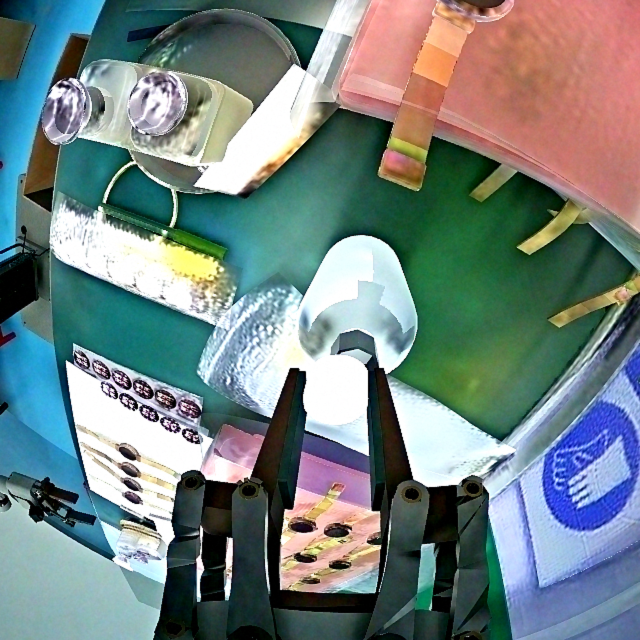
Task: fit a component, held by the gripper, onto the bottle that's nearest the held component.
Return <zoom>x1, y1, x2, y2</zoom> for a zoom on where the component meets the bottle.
<zoom>270, 310, 430, 470</zoom>
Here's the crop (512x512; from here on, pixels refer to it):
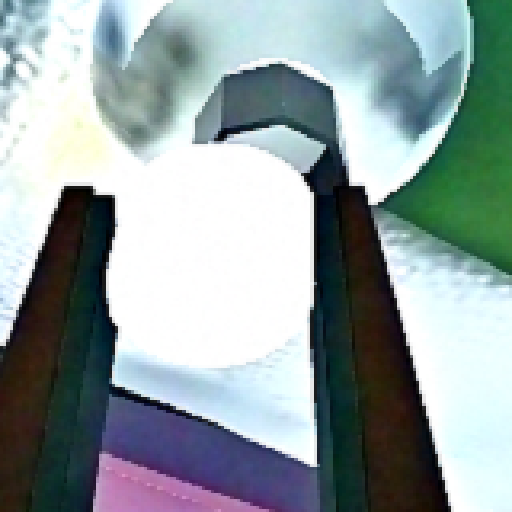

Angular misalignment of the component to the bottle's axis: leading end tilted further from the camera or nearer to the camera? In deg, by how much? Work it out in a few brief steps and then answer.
If it were straight, the component would be seen about 38° from end-on
It's seen about 45° from end-on
Its tail end leans 45 - 38 = 7° further from the camera, so its leading end points nearer to the camera
Final answer: Nearer, 7 degrees

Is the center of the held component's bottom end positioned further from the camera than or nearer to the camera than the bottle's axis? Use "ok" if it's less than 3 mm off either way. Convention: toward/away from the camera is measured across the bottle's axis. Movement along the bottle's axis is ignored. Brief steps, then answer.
Leading end at [218, 215], bottle at [272, 183]
Gap along the axis ≈ 2.7 mm
Pushed straight on, it lands at [219, 204]
Its miss has a component of 22.0 px further from the camera
Scale that way ≈ 5.48 px/mm
Offset = 22.0 / 5.48 = 4.0 mm
Final answer: Further

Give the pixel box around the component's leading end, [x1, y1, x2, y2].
[123, 142, 315, 280]

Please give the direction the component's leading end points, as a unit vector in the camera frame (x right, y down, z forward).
[0.07, -0.57, 0.82]

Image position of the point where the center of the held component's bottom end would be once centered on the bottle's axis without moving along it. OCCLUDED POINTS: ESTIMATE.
[272, 194]

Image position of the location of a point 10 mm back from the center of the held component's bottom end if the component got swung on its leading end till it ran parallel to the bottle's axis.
[216, 260]
